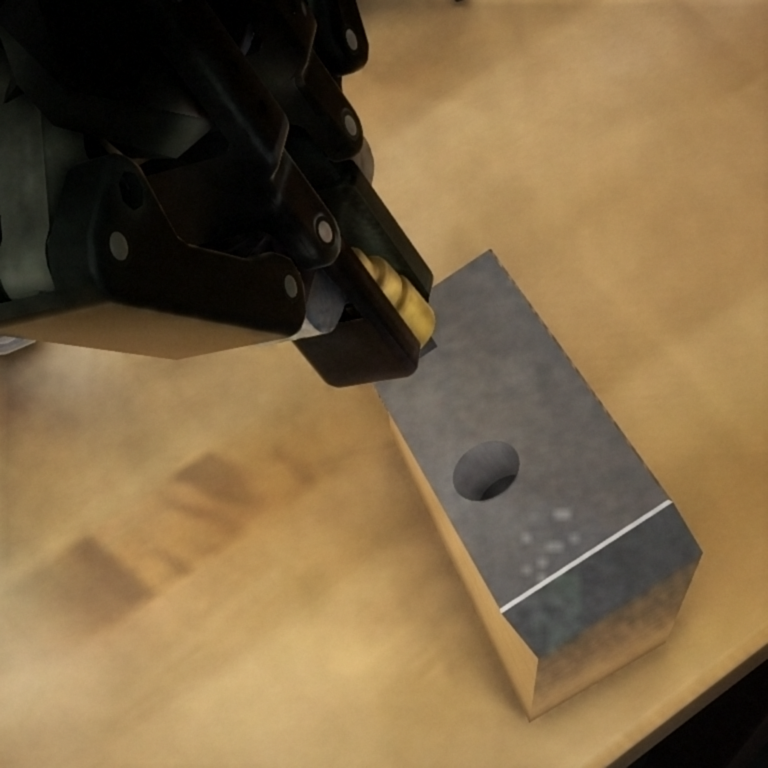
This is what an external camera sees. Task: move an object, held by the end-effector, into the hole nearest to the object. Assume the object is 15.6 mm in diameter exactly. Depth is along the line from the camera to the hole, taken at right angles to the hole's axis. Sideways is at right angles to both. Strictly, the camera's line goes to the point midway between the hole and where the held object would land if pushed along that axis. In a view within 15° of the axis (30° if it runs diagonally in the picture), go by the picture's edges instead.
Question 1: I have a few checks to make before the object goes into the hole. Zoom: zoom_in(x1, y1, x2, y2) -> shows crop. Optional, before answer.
zoom_in(310, 270, 590, 550)
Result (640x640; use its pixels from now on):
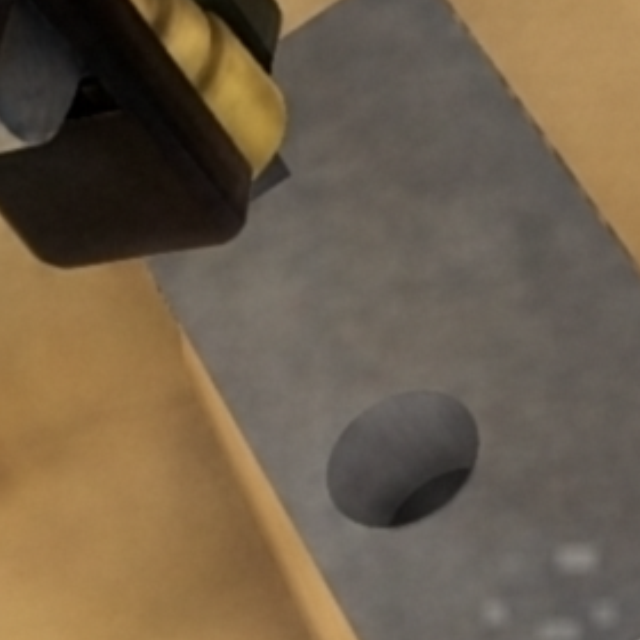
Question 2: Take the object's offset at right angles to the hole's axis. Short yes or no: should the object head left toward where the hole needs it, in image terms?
Yes
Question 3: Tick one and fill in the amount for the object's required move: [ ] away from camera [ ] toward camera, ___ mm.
Toward camera, 3.6 mm
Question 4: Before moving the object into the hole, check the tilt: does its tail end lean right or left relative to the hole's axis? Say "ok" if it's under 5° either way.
ok
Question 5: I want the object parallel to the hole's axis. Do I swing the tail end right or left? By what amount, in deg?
3° right
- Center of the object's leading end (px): (212, 144)
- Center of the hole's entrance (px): (402, 458)
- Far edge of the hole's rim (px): (366, 408)
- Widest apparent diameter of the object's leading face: 171 px
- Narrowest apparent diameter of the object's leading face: 112 px
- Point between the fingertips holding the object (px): (171, 149)
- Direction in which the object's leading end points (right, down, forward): [0.49, 0.55, 0.67]
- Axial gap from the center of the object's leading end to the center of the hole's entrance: 46.3 mm
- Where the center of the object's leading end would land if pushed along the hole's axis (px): (409, 418)
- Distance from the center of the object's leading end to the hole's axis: 4.7 mm
